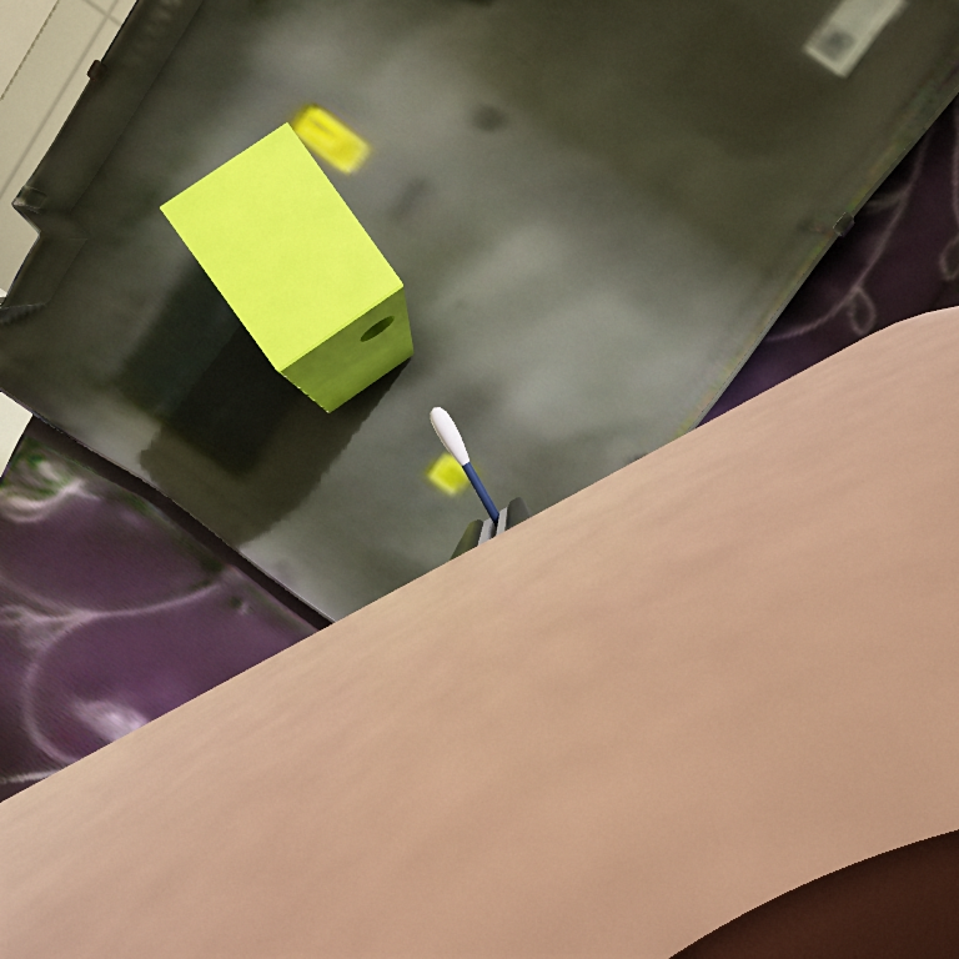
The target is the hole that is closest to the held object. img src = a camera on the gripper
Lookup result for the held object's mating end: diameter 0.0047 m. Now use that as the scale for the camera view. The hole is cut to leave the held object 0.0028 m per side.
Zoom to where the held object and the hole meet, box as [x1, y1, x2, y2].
[280, 250, 580, 550]
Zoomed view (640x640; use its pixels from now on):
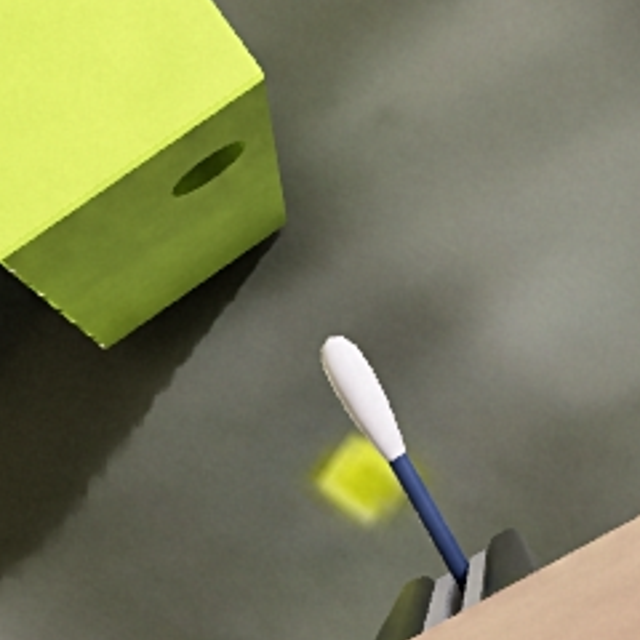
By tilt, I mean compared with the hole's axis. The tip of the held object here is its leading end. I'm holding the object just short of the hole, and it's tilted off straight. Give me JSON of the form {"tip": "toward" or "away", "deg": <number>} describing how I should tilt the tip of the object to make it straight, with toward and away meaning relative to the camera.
{"tip": "away", "deg": 6}
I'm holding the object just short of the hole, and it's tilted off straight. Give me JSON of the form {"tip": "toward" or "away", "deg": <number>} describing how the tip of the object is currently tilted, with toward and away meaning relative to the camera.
{"tip": "toward", "deg": 6}
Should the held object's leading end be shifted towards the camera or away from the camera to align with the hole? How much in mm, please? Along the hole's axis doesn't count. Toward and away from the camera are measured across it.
2.5 mm away
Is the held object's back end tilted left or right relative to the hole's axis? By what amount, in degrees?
6° left
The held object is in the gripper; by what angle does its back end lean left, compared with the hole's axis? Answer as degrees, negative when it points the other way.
6
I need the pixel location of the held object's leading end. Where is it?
x=329, y=337
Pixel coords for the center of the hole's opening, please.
x=209, y=168
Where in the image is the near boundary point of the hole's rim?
x=202, y=159
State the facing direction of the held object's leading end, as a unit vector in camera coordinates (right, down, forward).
[-0.49, -0.87, -0.11]
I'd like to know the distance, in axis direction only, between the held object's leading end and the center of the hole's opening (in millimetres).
23.3
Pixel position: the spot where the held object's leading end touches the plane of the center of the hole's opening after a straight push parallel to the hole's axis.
x=205, y=165
